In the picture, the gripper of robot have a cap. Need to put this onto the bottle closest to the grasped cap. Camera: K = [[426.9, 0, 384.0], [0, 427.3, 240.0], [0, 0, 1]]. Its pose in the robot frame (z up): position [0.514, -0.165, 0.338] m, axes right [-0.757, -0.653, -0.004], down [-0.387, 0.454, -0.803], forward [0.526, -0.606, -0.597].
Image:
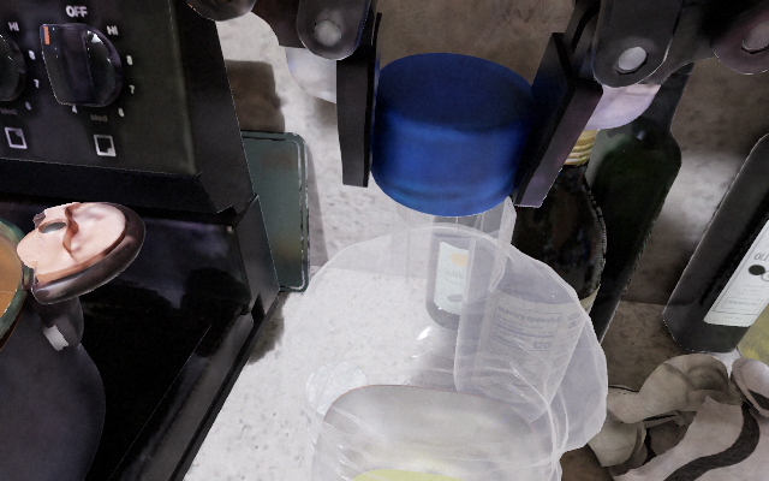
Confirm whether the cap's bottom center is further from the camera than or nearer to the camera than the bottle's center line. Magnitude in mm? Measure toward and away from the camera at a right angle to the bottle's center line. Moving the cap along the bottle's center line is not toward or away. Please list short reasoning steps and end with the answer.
Bottom at [441, 170], bottle at [452, 204]
Gap along the axis ≈ 7.3 mm
Pushed straight on, it lands at [439, 192]
Its miss has a component of 11.3 px further from the camera
Scale that way ≈ 1.72 px/mm
Offset = 11.3 / 1.72 = 6.6 mm
=> further, 6.6 mm
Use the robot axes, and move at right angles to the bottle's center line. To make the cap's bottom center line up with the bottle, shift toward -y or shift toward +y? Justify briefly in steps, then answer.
Move to the right ≈ 4.1 mm, along [-0.85, -0.52, 0.00]
Move further from the camera ≈ -6.6 mm, along [0.52, -0.85, 0.00]
y: 4.1 × -0.52 + -6.6 × -0.85 = 3.5 mm
=> +y
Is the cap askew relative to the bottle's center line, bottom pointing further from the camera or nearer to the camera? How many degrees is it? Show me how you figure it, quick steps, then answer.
Bottom at [441, 170]
20 mm back along its center line: [452, 108]
If it were straight, that would be at [446, 103]
The difference has a component of 3.9 px nearer to the camera
At about 1.3 px/mm, that's 3.9 / 1.3 = 3.0 mm
Its back end leans asin(3.0 / 20) = 9° that way, so its bottom points further from the camera
=> further, 9 degrees
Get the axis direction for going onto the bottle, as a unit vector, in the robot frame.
[0.00, 0.00, -1.00]
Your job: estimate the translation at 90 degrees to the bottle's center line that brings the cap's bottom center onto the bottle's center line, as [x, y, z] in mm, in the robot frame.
[-7.0, 3.4, 0.0]
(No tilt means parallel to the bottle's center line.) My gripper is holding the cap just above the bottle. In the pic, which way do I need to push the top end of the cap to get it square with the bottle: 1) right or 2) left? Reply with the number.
2
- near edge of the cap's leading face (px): [434, 218]
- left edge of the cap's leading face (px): [370, 160]
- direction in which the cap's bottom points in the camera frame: [-0.05, 0.69, 0.72]
